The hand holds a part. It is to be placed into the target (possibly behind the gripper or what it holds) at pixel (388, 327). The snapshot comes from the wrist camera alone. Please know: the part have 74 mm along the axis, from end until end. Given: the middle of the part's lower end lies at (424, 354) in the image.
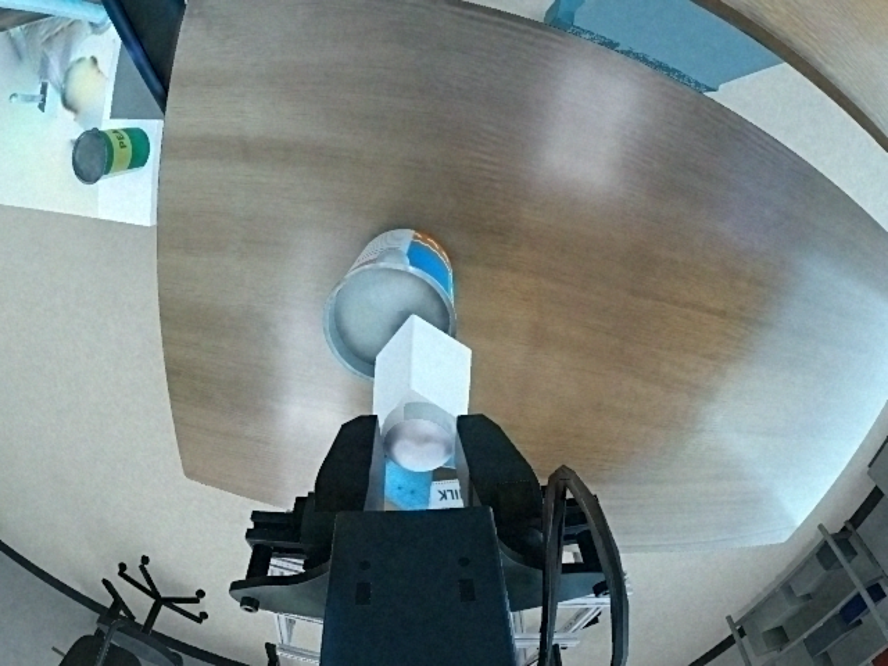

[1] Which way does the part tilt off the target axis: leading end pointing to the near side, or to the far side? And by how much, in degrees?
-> 1° to the far side
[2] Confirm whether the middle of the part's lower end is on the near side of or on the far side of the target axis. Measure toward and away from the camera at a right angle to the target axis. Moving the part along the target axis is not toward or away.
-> far side
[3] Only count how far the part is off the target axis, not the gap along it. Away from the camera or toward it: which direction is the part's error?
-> Away from the camera.
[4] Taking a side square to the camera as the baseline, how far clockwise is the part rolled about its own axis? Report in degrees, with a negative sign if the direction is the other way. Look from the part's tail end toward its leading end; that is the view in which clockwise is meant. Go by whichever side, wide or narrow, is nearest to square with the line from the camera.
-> 30
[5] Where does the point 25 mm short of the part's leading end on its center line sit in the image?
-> (421, 381)
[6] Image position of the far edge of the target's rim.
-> (380, 379)
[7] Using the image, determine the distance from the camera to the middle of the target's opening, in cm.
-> 20.6 cm
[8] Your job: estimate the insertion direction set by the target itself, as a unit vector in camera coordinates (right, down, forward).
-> [0.00, -0.43, 0.90]
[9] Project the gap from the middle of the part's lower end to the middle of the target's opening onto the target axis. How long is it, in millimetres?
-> 1.5 mm
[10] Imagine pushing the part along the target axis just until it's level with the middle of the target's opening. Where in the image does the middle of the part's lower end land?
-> (424, 353)
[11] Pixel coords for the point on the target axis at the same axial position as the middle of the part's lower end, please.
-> (388, 329)
